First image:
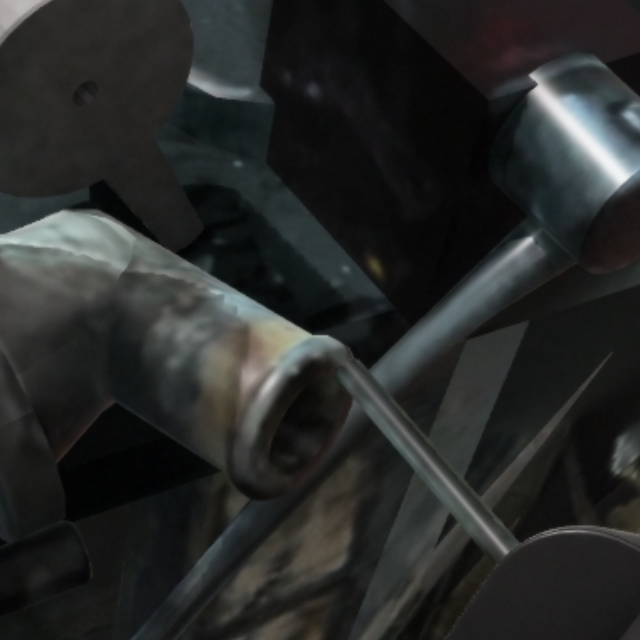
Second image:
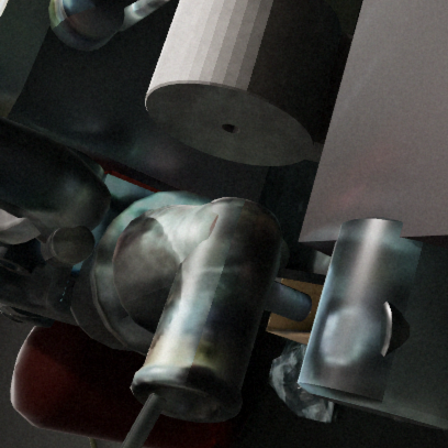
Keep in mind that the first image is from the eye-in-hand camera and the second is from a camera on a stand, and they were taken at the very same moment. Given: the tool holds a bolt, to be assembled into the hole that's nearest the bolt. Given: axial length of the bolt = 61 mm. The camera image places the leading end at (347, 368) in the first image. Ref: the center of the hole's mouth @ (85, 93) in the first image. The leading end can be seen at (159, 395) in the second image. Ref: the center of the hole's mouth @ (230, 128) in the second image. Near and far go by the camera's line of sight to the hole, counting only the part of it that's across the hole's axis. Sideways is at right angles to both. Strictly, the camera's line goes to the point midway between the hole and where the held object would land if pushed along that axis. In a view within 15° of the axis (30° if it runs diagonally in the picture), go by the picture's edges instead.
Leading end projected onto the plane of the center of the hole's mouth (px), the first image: (90, 98)
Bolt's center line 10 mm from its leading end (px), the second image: (137, 436)
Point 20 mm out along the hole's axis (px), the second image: (211, 195)
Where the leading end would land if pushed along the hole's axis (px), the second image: (237, 130)
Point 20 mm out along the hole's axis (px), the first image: (149, 160)
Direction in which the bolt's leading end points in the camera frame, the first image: [-0.50, -0.54, 0.67]
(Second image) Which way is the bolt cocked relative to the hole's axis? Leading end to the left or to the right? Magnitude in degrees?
13.6° right
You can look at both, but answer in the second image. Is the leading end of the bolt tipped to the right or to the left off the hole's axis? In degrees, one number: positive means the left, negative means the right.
-13.6
